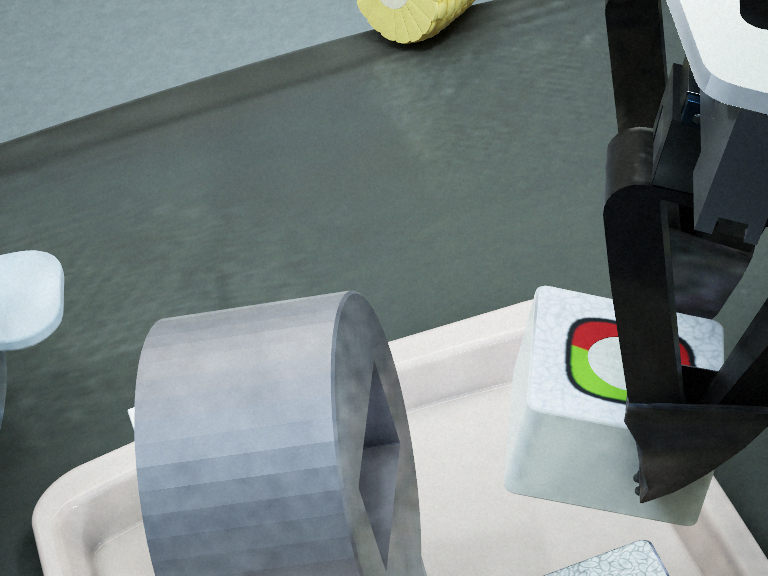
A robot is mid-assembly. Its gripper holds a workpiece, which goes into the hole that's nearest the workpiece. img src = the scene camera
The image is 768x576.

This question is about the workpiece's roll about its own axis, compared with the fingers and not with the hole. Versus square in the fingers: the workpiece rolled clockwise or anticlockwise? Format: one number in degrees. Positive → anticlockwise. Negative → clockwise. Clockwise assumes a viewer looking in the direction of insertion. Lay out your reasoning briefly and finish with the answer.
Across its leading end, its midline runs from (507, 427) to (531, 343)
Square in the fingers, that would run from (507, 428) to (531, 342)
So it's rolled about 1° anticlockwise
Answer: 1
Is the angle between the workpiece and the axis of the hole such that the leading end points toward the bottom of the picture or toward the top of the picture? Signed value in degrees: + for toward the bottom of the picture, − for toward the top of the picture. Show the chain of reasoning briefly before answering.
Leading end at (519, 386)
20 mm back along its center line: (622, 406)
If it were straight, that would be at (623, 371)
The difference has a component of 34.8 px toward the bottom of the picture
At about 5.34 px/mm, that's 34.8 / 5.34 = 6.5 mm
Its tail end leans asin(6.5 / 20) = 19° that way, so its leading end points toward the top of the picture
Answer: -19
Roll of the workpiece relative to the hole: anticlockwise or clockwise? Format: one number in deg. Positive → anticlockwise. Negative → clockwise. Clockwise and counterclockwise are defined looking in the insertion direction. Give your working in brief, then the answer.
Across its leading end, its midline runs from (507, 427) to (531, 343)
Matched to the hole, that would run from (507, 427) to (531, 343)
So it's rolled about 0°
Answer: 0
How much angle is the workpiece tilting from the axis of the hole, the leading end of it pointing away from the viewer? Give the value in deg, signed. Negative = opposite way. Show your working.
If it were straight, the workpiece would be seen about 81° from end-on
It's seen about 96° from end-on
Its tail end leans 96 - 81 = 15° away from the viewer, so its leading end points toward the viewer
Answer: -15
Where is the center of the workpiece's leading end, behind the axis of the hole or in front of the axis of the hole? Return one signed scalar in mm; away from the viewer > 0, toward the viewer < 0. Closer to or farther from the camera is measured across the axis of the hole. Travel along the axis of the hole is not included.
-16.2
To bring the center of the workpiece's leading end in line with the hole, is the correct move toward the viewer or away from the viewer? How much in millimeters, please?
Away, 16.2 mm
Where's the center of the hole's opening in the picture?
(380, 464)
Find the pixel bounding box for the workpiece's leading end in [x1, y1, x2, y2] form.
[502, 283, 535, 492]
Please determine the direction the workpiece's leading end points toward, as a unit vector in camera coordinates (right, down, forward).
[-0.98, -0.19, -0.05]
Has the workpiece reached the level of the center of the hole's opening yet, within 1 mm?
No
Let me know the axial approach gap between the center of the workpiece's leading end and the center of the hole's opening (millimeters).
32.1 mm
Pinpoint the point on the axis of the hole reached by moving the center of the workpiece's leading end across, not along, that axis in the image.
(540, 442)
